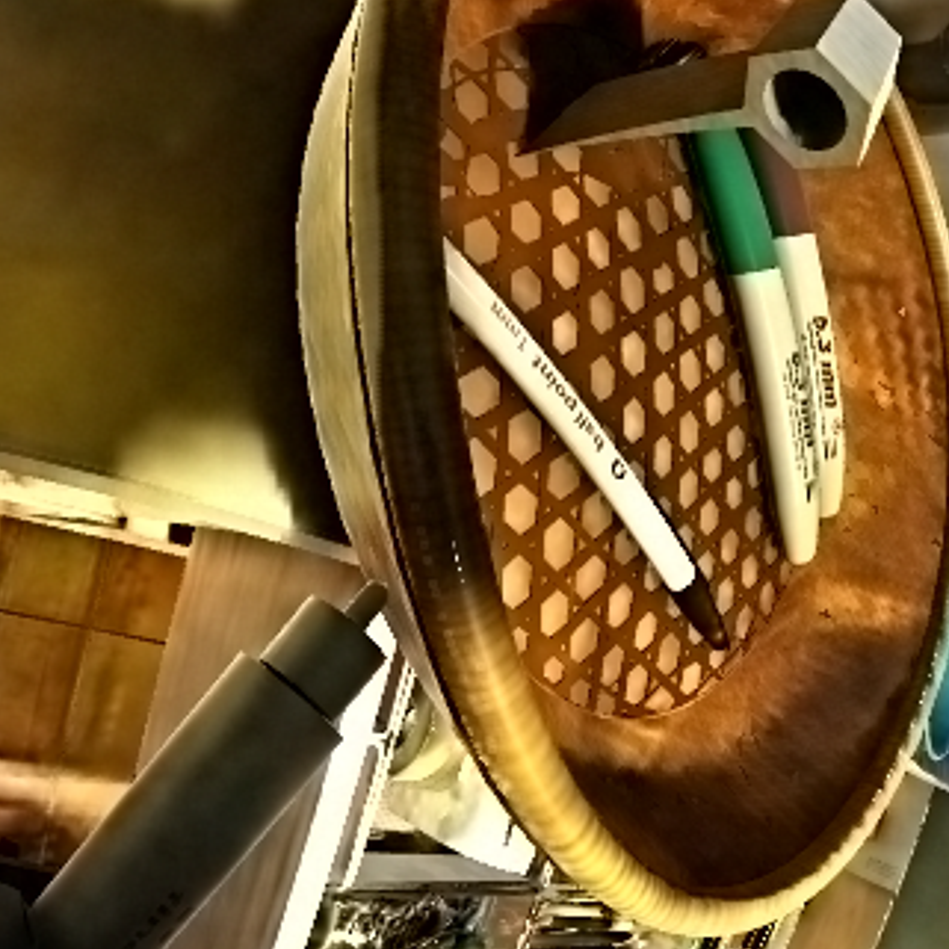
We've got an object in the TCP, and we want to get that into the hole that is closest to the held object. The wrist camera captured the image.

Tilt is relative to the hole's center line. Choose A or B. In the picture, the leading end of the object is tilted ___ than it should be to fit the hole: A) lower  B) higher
B

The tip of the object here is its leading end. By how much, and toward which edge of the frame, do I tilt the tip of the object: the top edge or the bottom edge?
5° toward the bottom edge

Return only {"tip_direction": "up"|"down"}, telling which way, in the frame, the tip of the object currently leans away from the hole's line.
{"tip_direction": "up"}

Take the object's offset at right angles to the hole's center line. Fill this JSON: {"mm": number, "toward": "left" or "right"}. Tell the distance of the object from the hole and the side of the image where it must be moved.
{"mm": 6.5, "toward": "right"}
